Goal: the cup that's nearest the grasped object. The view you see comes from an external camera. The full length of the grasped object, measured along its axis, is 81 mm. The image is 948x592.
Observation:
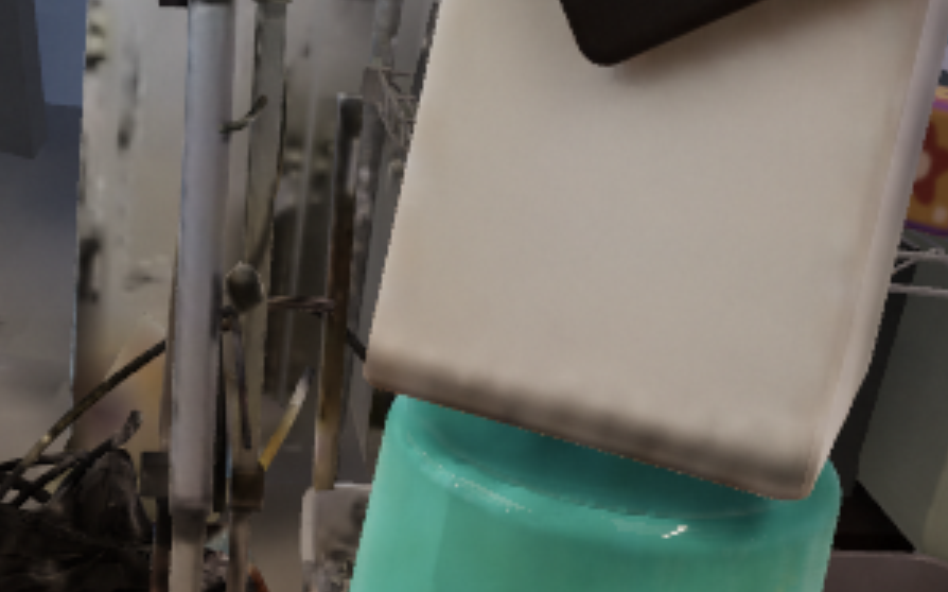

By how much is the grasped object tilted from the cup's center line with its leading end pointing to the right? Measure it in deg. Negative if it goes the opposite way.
-1
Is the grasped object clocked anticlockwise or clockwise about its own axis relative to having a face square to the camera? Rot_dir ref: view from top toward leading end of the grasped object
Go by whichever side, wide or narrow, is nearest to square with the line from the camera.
clockwise
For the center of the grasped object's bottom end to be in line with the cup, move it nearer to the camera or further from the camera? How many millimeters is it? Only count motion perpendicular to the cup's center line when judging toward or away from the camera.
0 mm
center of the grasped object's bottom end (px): [627, 376]
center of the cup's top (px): [614, 429]
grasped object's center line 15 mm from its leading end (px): [668, 199]
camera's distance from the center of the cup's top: 13.7 cm
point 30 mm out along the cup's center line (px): [692, 65]
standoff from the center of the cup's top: 5 mm
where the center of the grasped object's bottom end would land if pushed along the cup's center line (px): [616, 428]
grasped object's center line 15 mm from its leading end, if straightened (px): [666, 198]
